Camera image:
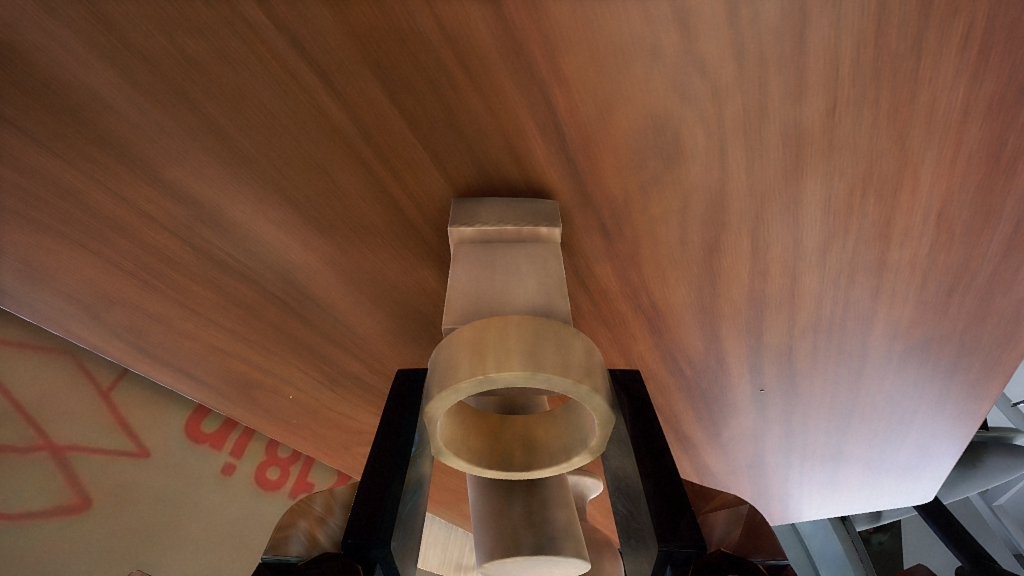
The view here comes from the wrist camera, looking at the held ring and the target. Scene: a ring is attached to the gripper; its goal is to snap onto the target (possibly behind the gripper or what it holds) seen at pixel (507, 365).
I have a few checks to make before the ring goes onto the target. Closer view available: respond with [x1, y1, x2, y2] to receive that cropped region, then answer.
[390, 200, 670, 480]
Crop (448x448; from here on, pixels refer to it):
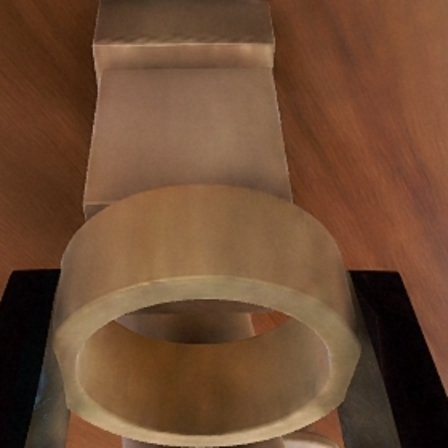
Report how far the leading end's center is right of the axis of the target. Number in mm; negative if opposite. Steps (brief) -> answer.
Leading end at x=201, y=279, target at x=188, y=265
Gap along the axis ≈ 2.5 mm
Pushed straight on, it lands at x=201, y=265
Its miss has a component of 12.8 px right
Scale that way ≈ 6.78 px/mm
Offset = 12.8 / 6.78 = 1.9 mm
So: 1.9
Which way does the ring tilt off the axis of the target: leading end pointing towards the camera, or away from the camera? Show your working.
If it were straight, the ring would be seen about 57° from end-on
It's seen about 53° from end-on
Its back end leans 57 - 53 = 4° towards the camera, so its leading end points away from the camera
So: Away
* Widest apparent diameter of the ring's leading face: 282 px
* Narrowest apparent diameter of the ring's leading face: 175 px
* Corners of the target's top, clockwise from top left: x=79, y=205, x=294, y=201, x=276, y=314, x=102, y=317
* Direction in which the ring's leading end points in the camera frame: [-0.01, -0.66, 0.76]
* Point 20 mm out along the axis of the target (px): x=190, y=398
